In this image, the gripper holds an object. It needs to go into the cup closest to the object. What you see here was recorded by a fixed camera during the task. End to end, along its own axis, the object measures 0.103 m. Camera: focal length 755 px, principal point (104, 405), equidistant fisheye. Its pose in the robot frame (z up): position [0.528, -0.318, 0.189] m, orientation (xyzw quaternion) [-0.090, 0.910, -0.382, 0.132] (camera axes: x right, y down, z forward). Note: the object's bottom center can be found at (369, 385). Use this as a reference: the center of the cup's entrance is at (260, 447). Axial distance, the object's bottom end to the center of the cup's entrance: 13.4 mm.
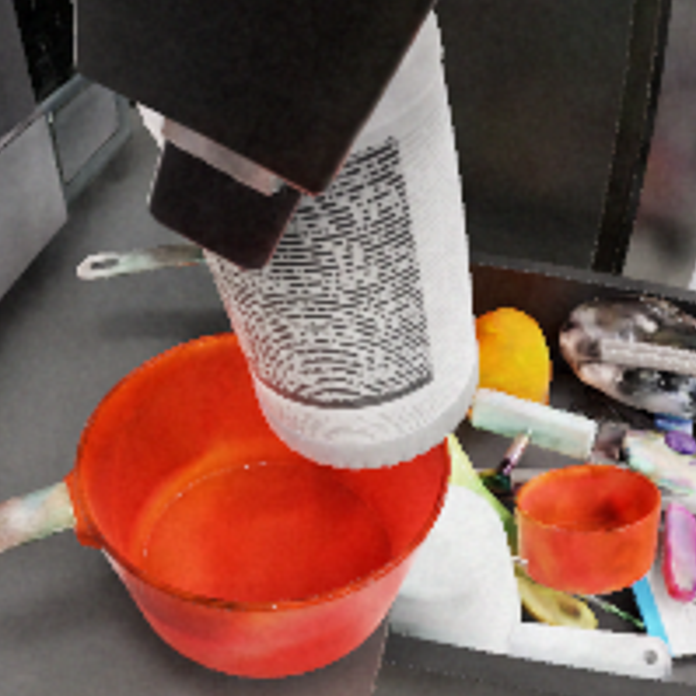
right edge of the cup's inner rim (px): (441, 453)
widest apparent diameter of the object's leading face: 207 px
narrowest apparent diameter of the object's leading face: 158 px
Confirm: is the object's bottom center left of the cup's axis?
no
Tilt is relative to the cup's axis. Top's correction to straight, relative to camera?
6.1° away from the camera.
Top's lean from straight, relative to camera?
6.1° toward the camera.
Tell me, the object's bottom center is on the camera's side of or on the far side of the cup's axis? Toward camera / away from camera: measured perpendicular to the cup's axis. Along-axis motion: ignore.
far side
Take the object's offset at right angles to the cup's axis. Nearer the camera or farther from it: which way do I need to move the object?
Nearer the camera.
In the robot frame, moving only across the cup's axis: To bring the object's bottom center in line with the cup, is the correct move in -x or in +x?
+x
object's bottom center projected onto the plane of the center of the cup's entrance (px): (366, 424)
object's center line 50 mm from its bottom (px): (330, 217)
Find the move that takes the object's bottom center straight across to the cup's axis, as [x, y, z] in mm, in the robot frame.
[25.9, 10.1, 0.0]
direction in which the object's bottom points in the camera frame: [0.39, 0.63, 0.67]
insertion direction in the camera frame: [0.17, 0.72, 0.67]
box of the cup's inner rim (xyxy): [80, 334, 441, 600]
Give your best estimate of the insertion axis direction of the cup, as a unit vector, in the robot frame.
[0.00, 0.00, -1.00]
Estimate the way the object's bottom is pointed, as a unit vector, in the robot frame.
[-0.20, -0.11, -0.97]
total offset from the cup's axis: 28 mm
